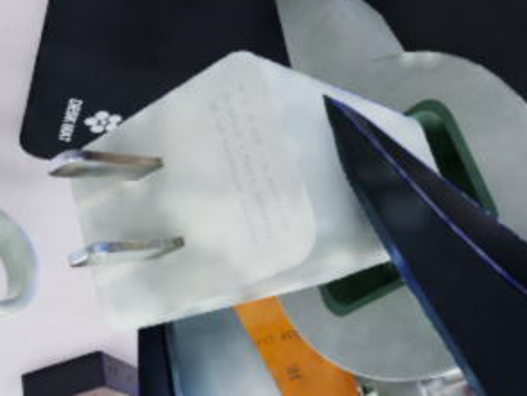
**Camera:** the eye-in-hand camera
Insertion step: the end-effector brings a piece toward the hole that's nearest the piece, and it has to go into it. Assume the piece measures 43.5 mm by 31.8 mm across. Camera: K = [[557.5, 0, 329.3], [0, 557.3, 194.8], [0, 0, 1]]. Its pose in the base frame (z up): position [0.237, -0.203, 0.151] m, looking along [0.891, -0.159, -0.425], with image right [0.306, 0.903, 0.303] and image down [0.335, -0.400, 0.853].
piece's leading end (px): (362, 202)
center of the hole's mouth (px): (383, 208)
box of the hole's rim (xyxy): [297, 100, 495, 312]
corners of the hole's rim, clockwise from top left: (297, 193), (433, 100), (495, 228), (335, 312)
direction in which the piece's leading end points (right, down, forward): [0.47, 0.02, 0.88]
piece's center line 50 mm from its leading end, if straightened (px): (212, 157)
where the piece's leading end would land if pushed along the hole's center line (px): (381, 208)
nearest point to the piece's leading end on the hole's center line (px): (363, 202)
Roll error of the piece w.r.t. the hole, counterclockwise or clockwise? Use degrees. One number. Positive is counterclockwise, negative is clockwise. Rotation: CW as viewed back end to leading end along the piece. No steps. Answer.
-7
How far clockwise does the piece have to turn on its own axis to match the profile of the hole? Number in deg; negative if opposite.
-7
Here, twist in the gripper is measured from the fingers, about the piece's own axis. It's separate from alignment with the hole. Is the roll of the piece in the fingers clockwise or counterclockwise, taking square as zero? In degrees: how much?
clockwise, 10°
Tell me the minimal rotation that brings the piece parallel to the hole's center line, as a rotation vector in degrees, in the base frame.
[4, -12, 3]
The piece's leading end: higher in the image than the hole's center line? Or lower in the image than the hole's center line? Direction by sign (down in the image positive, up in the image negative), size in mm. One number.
0.1
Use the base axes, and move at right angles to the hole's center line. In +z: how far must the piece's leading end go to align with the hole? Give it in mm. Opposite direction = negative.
0.2
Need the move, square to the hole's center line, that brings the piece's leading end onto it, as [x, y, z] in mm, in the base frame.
[-0.1, 0.4, 0.2]
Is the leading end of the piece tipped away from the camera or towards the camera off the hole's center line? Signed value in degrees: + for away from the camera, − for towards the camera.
11
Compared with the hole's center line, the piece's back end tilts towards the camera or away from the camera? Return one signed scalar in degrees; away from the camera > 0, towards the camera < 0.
-11
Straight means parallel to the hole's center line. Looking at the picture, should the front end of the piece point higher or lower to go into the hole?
lower
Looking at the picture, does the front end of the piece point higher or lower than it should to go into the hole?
higher
